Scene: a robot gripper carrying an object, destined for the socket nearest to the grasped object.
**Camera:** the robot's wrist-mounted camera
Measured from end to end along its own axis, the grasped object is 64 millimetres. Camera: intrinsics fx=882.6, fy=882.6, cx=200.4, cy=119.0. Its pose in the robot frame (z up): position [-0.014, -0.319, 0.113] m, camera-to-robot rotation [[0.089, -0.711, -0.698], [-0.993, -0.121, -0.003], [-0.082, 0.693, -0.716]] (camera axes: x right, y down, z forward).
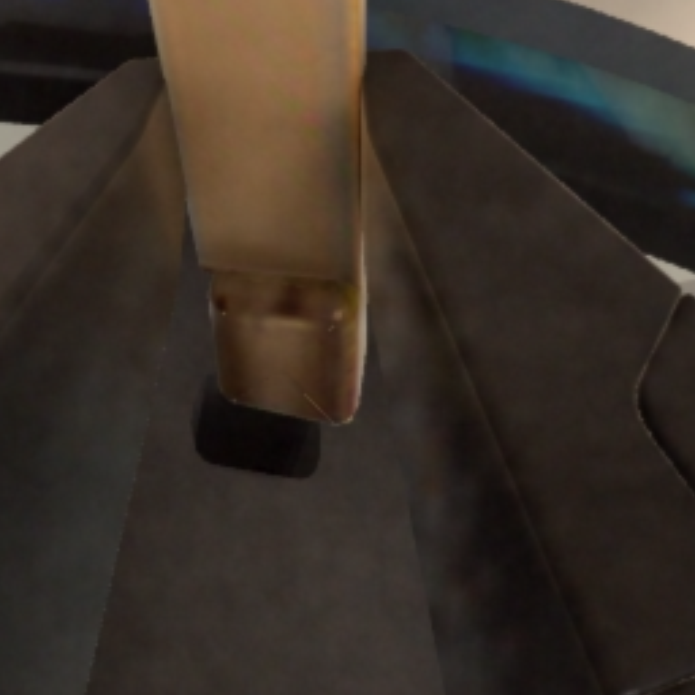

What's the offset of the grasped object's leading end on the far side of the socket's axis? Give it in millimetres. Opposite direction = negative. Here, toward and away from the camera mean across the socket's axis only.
-9.8
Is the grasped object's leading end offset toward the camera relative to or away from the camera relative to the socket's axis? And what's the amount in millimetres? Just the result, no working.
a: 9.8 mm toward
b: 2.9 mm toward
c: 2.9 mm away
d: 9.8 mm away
a
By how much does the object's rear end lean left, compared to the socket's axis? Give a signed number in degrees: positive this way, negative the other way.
12.7
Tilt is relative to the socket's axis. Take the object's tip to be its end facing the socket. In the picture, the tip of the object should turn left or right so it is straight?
left
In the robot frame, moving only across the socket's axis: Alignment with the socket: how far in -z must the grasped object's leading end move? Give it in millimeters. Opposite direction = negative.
10.2
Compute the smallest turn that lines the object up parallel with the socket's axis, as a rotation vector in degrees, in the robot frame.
[0, -4, -12]
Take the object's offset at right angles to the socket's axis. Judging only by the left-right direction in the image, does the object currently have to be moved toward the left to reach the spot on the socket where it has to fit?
Yes
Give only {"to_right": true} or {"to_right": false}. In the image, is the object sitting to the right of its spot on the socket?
{"to_right": true}
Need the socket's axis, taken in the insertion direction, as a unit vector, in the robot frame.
[-1.00, 0.00, 0.00]
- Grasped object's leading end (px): (294, 377)
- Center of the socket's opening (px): (256, 421)
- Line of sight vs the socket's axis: 27.9°
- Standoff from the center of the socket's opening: 30.7 mm
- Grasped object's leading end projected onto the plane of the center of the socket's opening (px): (256, 494)
